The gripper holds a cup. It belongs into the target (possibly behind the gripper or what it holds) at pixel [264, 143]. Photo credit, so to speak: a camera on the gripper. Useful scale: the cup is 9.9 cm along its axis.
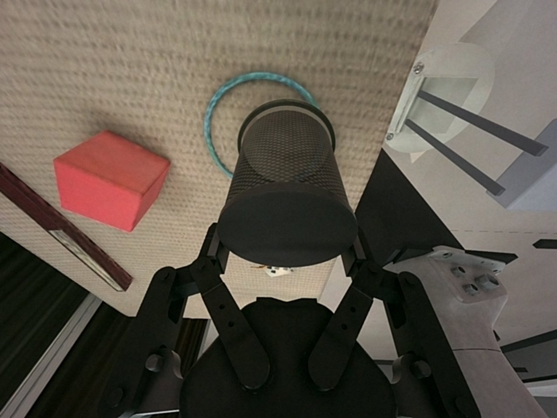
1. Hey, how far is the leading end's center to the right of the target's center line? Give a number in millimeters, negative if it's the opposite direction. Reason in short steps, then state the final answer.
Leading end at (285, 149), target at (264, 143)
Gap along the axis ≈ 31.8 mm
Pushed straight in, it lands at (285, 135)
Its miss has a component of 20.5 px to the right
Scale that way ≈ 0.92 px/mm
Offset = 20.5 / 0.92 = 22.3 mm
Final answer: 22.3
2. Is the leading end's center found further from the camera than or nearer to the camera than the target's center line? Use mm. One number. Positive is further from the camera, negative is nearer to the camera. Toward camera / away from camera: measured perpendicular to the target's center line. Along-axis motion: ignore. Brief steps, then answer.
Leading end at (285, 149), target at (264, 143)
Gap along the axis ≈ 31.8 mm
Pushed straight in, it lands at (285, 135)
Its miss has a component of 10.3 px nearer to the camera
Scale that way ≈ 0.9 px/mm
Offset = 10.3 / 0.9 = 11.4 mm
Final answer: -11.4
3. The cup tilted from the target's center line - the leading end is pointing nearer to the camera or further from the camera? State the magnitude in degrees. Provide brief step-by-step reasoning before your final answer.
Leading end at (285, 149)
50 mm back along its center line: (285, 185)
If it were straight, that would be at (285, 179)
The difference has a component of 6.4 px further from the camera
At about 1.08 px/mm, that's 6.4 / 1.08 = 5.9 mm
Its back end leans asin(5.9 / 50) = 7° that way, so its leading end points nearer to the camera
Final answer: nearer, 7°
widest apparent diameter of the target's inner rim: 115 px
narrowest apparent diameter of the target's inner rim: 108 px
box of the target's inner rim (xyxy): [207, 78, 320, 188]
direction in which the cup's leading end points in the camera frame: [0.03, -0.76, 0.64]
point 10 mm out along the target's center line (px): (263, 147)
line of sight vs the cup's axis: 33°
